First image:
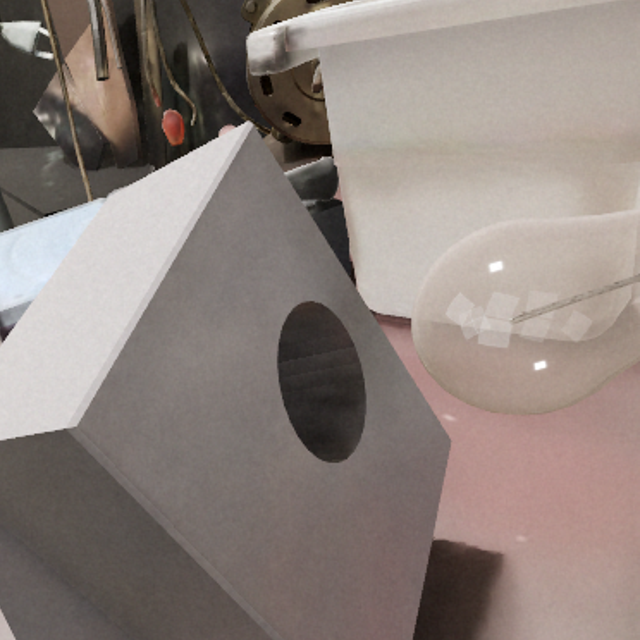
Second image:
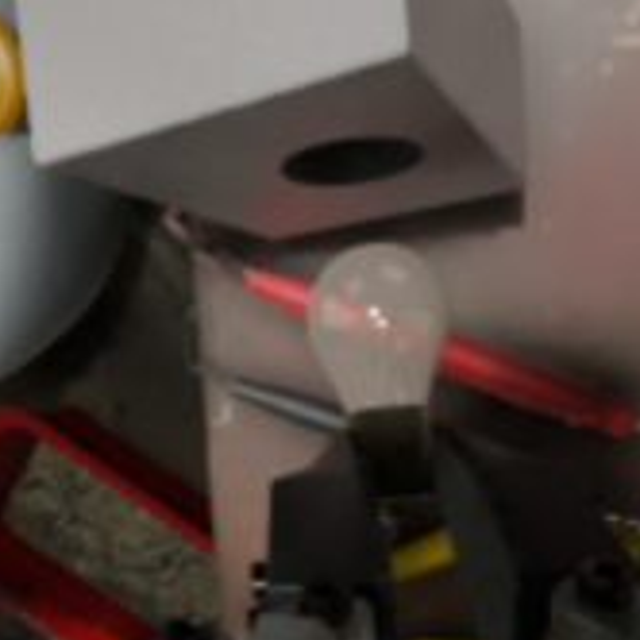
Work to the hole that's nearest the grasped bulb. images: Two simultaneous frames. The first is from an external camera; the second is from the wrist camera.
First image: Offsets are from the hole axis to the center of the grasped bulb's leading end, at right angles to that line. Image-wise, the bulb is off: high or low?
High
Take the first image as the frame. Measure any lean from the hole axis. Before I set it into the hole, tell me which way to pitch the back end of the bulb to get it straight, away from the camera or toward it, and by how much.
Away from the camera by 2°
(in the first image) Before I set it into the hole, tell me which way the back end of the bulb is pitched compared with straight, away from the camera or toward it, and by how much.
Toward the camera by 2°
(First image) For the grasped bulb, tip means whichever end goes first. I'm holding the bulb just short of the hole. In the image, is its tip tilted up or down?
Down
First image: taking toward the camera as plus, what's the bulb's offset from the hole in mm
-1.9 mm
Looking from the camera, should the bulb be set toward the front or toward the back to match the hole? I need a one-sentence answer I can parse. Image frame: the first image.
It should be set toward the front.
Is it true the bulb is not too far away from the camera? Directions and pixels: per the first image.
No
